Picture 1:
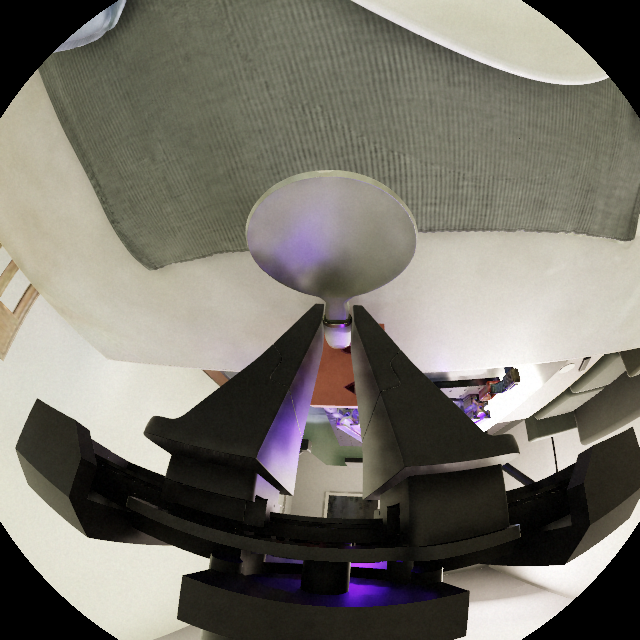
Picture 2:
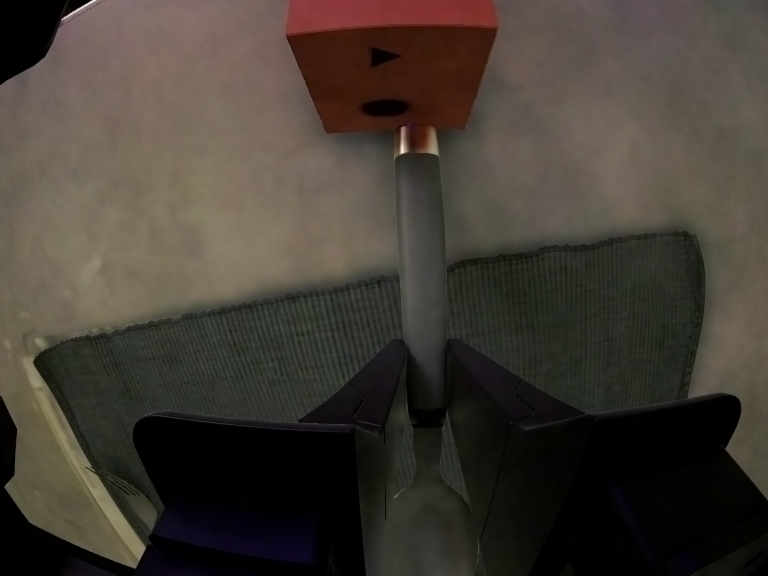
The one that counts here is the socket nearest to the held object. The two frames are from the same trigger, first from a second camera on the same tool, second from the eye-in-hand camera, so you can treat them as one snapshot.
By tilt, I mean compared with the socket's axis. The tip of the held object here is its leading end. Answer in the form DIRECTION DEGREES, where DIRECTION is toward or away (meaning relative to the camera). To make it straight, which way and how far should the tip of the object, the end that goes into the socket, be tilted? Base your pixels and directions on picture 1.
toward 8

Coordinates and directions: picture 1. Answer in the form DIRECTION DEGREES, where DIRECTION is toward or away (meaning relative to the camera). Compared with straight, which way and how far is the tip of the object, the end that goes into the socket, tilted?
away 8

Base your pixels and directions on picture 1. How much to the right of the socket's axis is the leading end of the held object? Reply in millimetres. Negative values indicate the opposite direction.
-9.9

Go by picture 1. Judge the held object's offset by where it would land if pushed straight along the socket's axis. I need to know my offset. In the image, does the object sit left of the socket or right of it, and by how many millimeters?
Left of it, 9.9 mm

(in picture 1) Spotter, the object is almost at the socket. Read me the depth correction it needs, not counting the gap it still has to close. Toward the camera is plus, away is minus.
-1.2 mm
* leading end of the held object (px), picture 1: (339, 342)
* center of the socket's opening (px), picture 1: (352, 345)
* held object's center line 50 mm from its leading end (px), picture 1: (338, 328)
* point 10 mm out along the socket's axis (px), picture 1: (353, 341)
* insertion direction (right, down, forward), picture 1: [0.07, 0.36, 0.93]
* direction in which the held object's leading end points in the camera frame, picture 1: [0.08, 0.23, 0.97]
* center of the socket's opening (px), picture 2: (385, 108)
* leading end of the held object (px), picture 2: (414, 130)
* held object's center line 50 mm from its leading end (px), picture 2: (422, 270)
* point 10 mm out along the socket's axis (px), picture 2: (386, 133)
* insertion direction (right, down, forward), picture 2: [-0.02, -1.00, 0.07]
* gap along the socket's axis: 9.4 mm
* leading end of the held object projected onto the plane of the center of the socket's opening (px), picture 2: (413, 106)
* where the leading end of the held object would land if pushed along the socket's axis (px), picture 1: (339, 346)

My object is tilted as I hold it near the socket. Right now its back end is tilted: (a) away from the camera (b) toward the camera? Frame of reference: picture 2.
b

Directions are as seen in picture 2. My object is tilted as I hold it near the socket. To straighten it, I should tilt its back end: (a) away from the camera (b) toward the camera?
a
